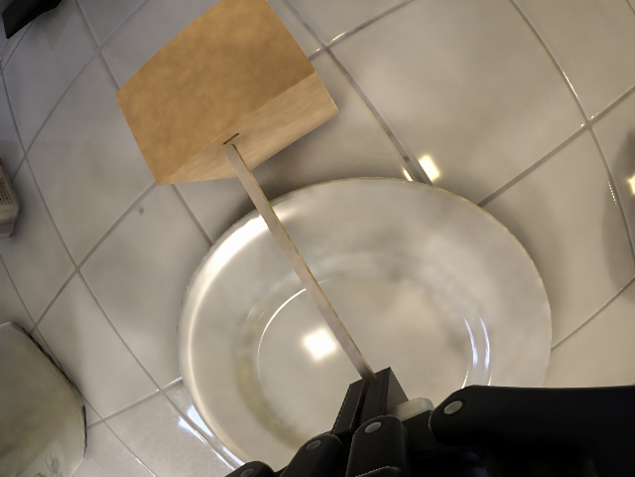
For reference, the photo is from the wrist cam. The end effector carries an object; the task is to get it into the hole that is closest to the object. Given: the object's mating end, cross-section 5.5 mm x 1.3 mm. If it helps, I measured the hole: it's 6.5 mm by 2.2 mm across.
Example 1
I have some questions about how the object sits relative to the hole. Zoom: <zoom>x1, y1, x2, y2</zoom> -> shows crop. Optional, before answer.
<zoom>160, 110, 290, 240</zoom>
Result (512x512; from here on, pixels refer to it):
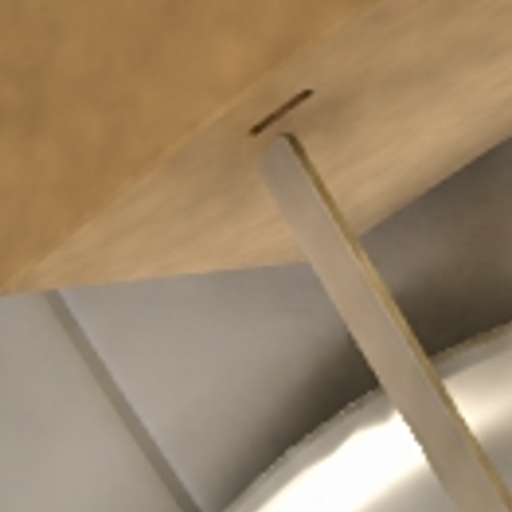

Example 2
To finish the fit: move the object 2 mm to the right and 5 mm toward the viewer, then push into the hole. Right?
Not yet. Swing the object's back end 6 deg away from the viewer, pivoting on its leading end. Turn it 27 deg clockwise, as seen from its back end. Then make that move, and push it straight in.

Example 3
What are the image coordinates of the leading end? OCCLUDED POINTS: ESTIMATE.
(273, 148)

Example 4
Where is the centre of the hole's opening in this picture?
(279, 113)

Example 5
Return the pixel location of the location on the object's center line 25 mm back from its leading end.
(418, 398)

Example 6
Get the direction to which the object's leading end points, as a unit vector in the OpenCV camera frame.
[-0.52, -0.86, 0.01]

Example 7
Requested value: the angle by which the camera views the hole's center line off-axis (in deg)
73 deg

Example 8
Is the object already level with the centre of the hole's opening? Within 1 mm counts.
Yes

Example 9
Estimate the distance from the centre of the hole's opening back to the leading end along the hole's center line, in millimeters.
1 mm

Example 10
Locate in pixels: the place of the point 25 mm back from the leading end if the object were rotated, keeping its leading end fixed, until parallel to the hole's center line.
(421, 400)

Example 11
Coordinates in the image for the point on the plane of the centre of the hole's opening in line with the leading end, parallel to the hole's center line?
(268, 140)

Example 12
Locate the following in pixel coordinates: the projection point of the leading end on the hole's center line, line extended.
(284, 122)
